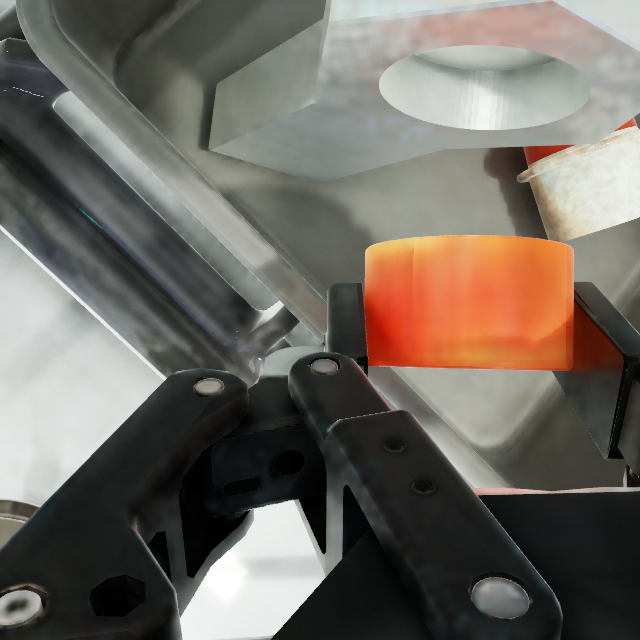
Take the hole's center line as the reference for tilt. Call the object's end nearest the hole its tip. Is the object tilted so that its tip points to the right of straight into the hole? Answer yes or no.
no
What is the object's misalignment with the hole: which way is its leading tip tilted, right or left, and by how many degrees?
Left, 5 degrees
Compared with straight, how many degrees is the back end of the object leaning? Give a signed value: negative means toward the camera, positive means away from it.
+3°
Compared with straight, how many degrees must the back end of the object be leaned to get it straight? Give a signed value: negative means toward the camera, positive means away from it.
-3°
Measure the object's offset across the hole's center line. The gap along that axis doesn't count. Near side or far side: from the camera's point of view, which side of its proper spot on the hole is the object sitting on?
Far side
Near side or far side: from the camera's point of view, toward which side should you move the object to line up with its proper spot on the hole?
Near side
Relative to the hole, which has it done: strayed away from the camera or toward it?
away
